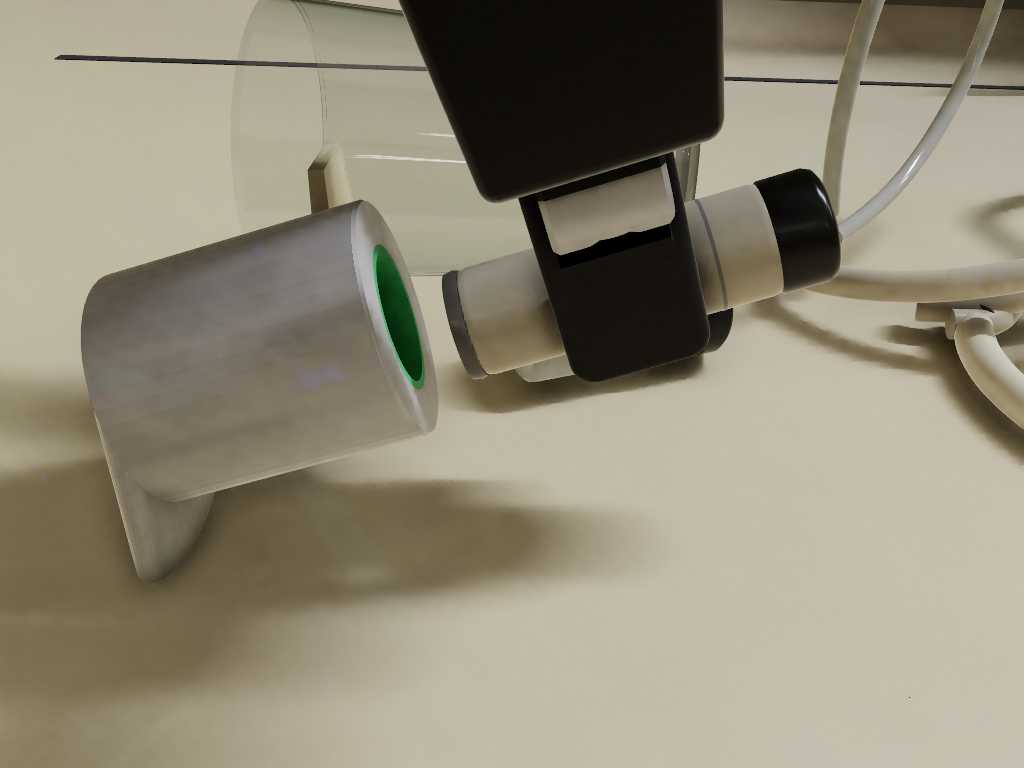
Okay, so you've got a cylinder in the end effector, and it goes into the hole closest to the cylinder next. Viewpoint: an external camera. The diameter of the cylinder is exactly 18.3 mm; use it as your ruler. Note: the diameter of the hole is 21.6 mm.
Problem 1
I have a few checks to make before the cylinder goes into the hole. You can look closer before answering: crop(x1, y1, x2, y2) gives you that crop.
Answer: crop(370, 90, 980, 700)
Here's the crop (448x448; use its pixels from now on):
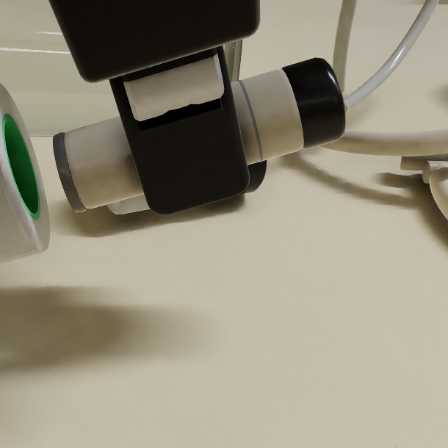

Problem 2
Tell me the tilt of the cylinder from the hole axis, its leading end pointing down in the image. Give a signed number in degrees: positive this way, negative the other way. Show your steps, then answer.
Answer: Leading end at x=65, y=174
50 mm back along its center line: x=286, y=110
If it were straight, that would be at x=286, y=112
The difference has a component of 2.1 px up in the image
At about 4.68 px/mm, that's 2.1 / 4.68 = 0.4 mm
Its back end leans asin(0.4 / 50) = 0° that way
=> 0
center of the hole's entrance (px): x=22, y=166
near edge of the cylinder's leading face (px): x=58, y=176
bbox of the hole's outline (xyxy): [4, 119, 38, 213]
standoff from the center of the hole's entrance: 8.5 mm
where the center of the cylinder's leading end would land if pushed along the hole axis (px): x=28, y=184
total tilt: 1°
